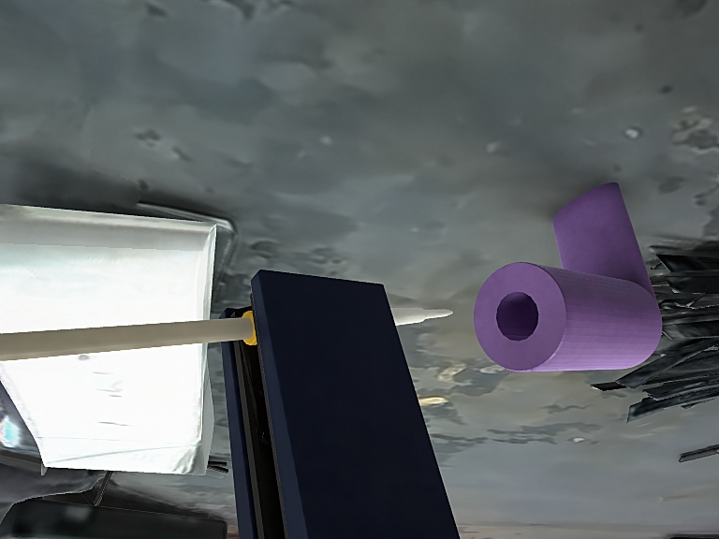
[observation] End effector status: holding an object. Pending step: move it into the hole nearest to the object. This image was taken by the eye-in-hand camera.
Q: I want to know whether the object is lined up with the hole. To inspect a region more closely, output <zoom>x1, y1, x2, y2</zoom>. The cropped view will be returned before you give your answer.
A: <zoom>300, 230, 550, 480</zoom>
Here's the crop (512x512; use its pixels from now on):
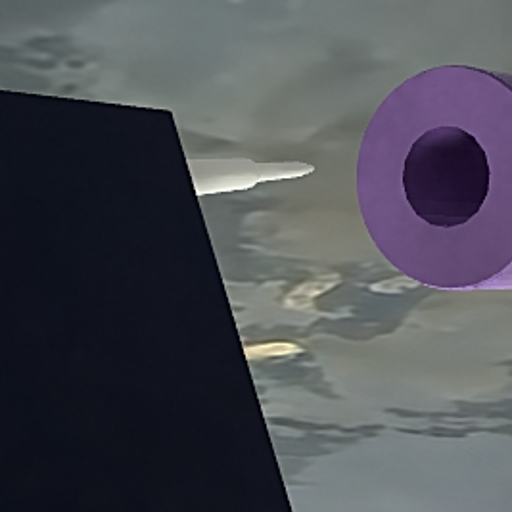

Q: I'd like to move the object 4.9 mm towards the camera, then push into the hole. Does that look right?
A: No. Tilt the object's tail end 6° up in the image and 3° towards the camera, pivoting on its leading end. Then make that move, and push it straight in.

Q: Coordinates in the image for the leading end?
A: [312, 168]

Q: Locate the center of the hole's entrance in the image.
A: [444, 176]

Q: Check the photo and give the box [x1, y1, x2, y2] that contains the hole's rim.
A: [403, 126, 489, 226]

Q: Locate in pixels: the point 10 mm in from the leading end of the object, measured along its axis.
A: [247, 173]

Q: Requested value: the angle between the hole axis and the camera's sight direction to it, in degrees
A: 34

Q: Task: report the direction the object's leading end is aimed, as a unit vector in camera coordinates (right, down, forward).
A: [0.78, -0.01, 0.63]

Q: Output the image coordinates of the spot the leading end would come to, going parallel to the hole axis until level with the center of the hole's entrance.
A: [409, 175]

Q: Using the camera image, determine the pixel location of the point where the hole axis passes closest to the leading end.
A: [347, 169]

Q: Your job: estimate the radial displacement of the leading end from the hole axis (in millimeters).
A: 4.9
